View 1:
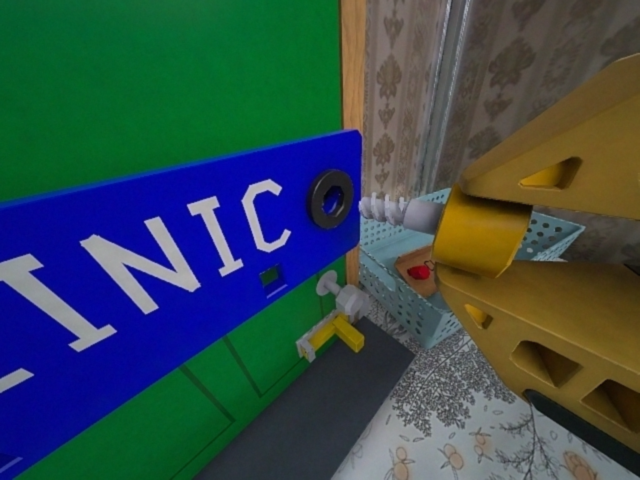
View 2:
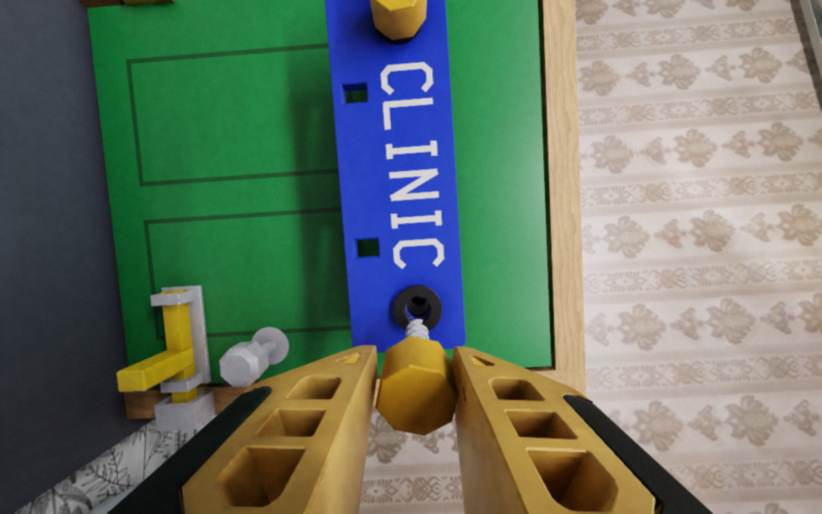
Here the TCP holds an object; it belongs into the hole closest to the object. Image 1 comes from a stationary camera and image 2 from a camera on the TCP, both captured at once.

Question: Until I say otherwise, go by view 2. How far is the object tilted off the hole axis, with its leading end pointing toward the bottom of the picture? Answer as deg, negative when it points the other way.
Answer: -11.6

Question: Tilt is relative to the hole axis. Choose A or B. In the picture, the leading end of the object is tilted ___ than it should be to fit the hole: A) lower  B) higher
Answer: B

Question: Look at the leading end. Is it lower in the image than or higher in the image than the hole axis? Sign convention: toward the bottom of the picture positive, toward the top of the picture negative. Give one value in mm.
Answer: 5.9

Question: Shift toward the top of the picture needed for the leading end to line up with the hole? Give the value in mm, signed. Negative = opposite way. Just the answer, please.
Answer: 5.9
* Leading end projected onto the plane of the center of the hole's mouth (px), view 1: (344, 198)
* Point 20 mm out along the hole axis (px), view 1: (376, 215)
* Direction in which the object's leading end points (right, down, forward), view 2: [0.02, -0.25, 0.97]
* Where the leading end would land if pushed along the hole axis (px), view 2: (416, 321)
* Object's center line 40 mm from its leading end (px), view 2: (416, 391)
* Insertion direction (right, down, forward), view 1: [-0.66, -0.36, 0.66]
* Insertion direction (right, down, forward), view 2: [0.02, -0.05, 1.00]
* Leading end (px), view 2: (416, 327)
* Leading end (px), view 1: (362, 204)
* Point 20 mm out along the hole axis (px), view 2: (417, 321)
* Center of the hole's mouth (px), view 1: (334, 201)
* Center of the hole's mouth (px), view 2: (417, 309)
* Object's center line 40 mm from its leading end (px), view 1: (489, 230)

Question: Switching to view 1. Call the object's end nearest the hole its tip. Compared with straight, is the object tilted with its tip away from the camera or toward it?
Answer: It's tilted with its tip toward the camera.
